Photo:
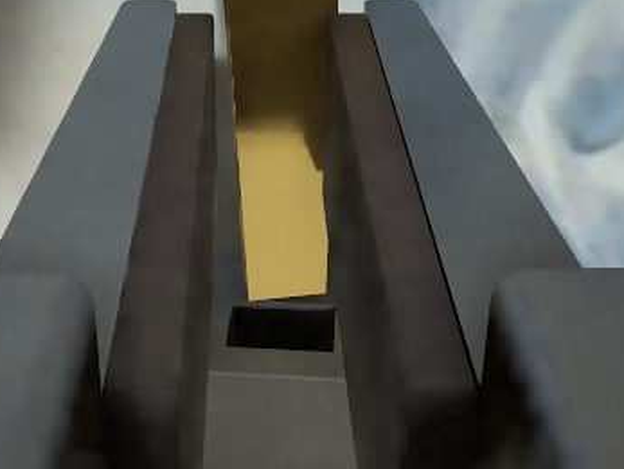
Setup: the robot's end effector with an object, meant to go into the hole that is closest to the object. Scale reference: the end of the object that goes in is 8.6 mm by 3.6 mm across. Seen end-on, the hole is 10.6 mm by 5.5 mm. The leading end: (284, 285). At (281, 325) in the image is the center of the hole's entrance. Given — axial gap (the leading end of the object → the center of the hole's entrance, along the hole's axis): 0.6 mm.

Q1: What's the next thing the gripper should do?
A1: Swing the object's rear end 8 degrees toward the viewer, pivoting on its leading end. Turn it 14 degrees clockwise, as seen from its rear end. Shift the object 4.4 mm toward the viewer. Then guide it straight in.
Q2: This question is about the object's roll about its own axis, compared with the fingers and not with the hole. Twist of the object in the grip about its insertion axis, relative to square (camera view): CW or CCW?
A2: CCW
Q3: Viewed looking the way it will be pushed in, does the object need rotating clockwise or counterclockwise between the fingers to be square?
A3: clockwise
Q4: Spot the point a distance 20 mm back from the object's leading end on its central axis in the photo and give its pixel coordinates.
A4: (282, 132)
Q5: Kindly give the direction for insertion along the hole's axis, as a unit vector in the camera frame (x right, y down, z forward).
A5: [0.01, 0.69, 0.73]
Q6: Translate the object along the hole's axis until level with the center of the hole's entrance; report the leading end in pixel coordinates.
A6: (284, 288)
